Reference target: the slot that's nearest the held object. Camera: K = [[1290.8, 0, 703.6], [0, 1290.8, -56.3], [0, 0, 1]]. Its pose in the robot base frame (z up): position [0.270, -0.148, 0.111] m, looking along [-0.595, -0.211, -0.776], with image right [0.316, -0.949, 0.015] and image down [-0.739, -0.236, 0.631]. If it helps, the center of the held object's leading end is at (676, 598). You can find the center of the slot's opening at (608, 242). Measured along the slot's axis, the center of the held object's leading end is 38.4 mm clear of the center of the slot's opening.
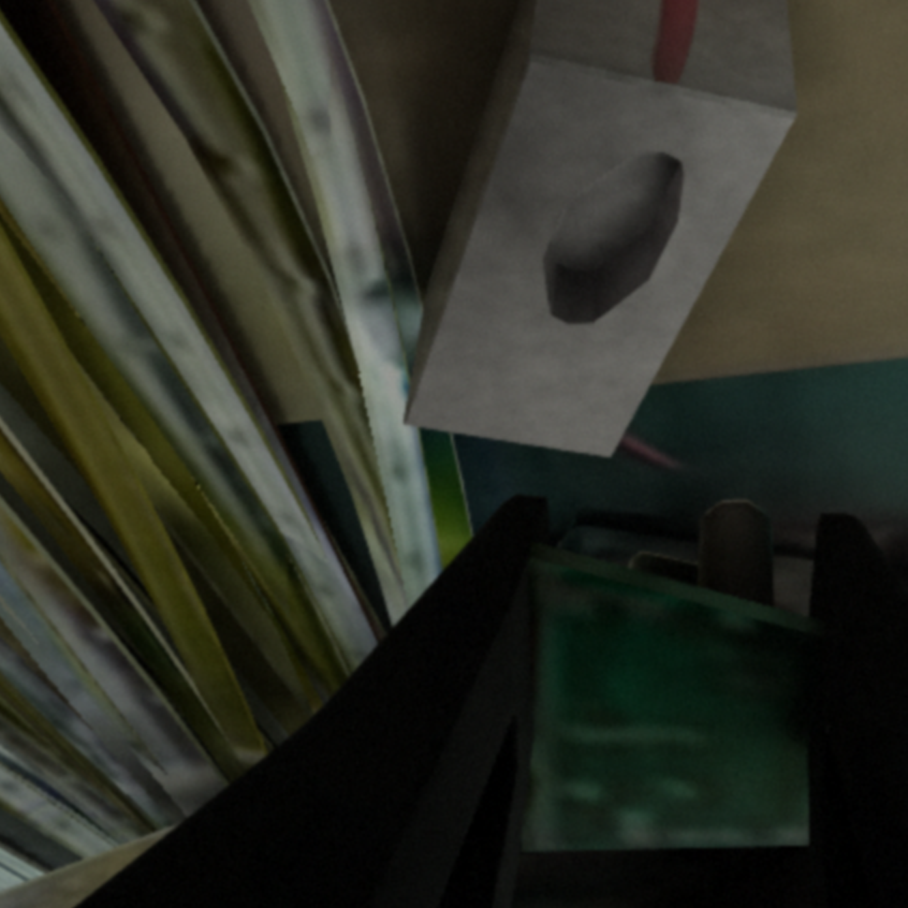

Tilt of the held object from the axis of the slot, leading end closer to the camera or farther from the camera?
farther
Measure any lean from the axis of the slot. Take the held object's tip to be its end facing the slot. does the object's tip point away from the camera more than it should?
yes
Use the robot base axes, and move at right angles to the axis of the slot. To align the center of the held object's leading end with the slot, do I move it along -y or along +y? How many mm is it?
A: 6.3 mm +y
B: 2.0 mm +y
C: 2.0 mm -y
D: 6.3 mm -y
A
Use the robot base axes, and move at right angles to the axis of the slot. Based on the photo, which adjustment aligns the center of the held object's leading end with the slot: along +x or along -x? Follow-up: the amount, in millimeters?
-x, 4.4 mm
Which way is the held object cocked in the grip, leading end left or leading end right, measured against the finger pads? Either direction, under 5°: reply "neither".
neither
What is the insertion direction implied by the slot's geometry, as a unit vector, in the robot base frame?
[0.00, 0.00, -1.00]
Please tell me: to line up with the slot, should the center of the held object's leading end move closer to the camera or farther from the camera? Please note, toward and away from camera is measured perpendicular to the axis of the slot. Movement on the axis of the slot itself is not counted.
farther
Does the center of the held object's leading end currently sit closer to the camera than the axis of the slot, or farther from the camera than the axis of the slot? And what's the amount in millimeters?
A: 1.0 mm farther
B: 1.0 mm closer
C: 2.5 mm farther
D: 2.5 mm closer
D
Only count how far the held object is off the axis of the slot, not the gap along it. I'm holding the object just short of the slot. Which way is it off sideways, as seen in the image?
Right.
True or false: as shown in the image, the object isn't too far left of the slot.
True
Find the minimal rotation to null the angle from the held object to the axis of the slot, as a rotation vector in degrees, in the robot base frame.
[2, -8, 0]
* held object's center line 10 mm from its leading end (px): (677, 721)
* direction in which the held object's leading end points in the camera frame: [-0.03, -0.51, 0.86]
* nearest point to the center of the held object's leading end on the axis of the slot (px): (589, 611)
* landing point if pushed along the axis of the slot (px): (676, 228)
